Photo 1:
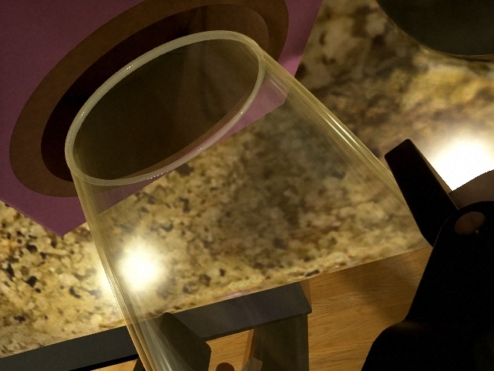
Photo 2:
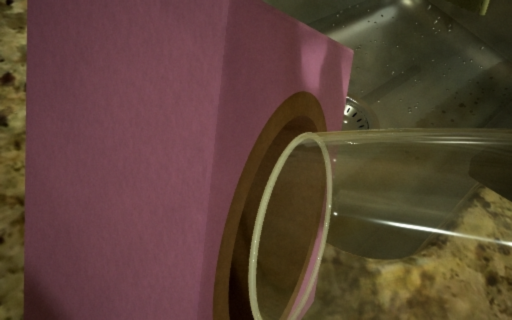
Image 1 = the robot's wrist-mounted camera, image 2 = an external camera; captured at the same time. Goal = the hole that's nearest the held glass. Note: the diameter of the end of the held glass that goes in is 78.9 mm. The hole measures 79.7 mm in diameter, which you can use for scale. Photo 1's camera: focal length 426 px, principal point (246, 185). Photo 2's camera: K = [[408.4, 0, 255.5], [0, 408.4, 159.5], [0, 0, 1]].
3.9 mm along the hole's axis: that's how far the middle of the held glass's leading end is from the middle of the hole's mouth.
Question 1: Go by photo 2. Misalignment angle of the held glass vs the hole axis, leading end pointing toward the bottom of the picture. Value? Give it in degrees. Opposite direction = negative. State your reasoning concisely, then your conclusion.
Leading end at (295, 231)
50 mm back along its center line: (455, 268)
If it were straight, that would be at (454, 274)
The difference has a component of 6.9 px toward the top of the picture
At about 3.46 px/mm, that's 6.9 / 3.46 = 2.0 mm
Its rear end leans asin(2.0 / 50) = 2° that way, so its leading end points toward the bottom of the picture
So: +2
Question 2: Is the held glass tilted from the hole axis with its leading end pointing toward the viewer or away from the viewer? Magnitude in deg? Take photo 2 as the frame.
away, 3°
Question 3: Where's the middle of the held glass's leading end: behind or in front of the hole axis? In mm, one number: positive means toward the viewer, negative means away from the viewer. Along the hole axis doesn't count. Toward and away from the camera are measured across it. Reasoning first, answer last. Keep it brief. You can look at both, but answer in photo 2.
Photo 2: leading end at (295, 231), hole at (285, 229)
Photo 1: leading end at (172, 116), hole at (166, 106)
Let g be the gap along the axis, d the offset away from photo 2's camera, and s the offset downward in photo 2
s ≈ -0.2 mm
In photo 2 it looks 3.6 mm out along the axis: 0.95 g + 0.3 d = 3.6
In photo 1 it looks -0.3 mm across the axis (right is positive): 0.83 d - 0.55 s = -0.3
Solving: g = 3.9 mm, d = -0.5 mm
So: +0.5
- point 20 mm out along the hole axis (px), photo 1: (201, 156)
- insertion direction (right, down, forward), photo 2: [-0.90, -0.19, 0.40]
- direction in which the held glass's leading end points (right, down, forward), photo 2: [-0.88, -0.14, 0.45]
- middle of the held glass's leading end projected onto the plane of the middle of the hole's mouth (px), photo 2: (285, 228)
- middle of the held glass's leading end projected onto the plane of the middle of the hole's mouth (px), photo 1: (165, 106)
